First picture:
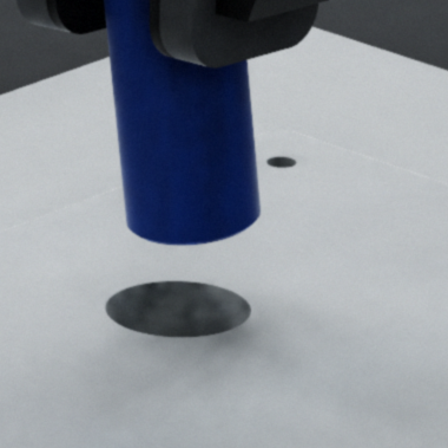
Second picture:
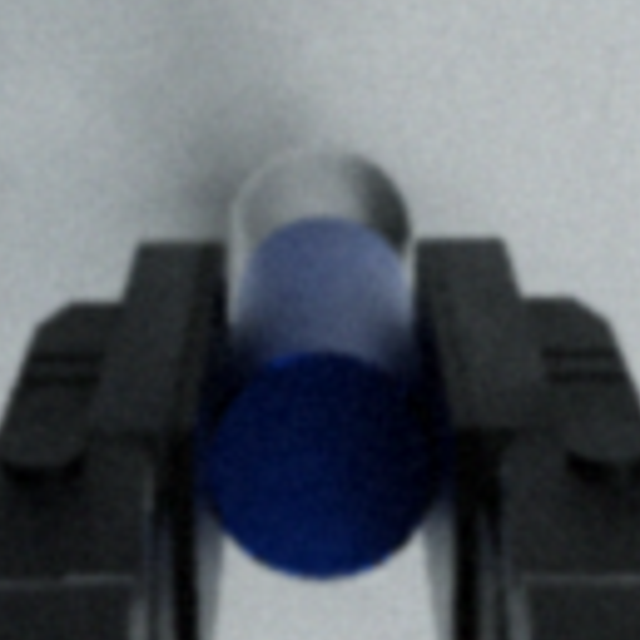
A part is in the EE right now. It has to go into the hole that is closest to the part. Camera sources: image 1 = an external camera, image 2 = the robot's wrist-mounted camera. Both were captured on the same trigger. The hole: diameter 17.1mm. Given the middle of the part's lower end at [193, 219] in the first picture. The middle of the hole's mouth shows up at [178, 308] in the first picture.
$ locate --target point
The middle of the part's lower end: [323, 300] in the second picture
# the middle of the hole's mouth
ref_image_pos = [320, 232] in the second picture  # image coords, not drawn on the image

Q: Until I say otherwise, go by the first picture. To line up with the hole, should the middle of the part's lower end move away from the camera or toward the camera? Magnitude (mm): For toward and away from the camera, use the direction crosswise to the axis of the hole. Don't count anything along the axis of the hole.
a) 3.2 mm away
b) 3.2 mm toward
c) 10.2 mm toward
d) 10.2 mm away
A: b

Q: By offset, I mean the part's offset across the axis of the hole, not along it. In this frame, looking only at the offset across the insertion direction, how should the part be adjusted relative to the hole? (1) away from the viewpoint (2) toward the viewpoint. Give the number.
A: 2

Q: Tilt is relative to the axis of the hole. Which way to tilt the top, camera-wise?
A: Away from the camera.

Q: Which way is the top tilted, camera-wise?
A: Toward the camera.
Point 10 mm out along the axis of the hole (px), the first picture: [180, 230]
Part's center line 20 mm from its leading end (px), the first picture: [178, 64]
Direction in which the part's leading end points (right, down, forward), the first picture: [0.09, 0.91, 0.42]
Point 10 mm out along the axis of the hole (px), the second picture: [312, 264]
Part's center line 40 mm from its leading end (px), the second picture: [320, 428]
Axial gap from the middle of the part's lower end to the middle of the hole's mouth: 10.1 mm
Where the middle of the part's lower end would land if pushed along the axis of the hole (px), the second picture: [330, 267]
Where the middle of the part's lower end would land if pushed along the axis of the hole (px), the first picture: [192, 298]

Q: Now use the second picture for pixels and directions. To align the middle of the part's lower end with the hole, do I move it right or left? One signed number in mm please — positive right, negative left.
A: -1.7

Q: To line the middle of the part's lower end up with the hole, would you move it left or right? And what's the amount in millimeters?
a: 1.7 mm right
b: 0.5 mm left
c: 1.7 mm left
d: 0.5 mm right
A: c

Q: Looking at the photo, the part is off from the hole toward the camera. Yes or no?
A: No

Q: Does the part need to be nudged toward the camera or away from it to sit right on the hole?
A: Toward it
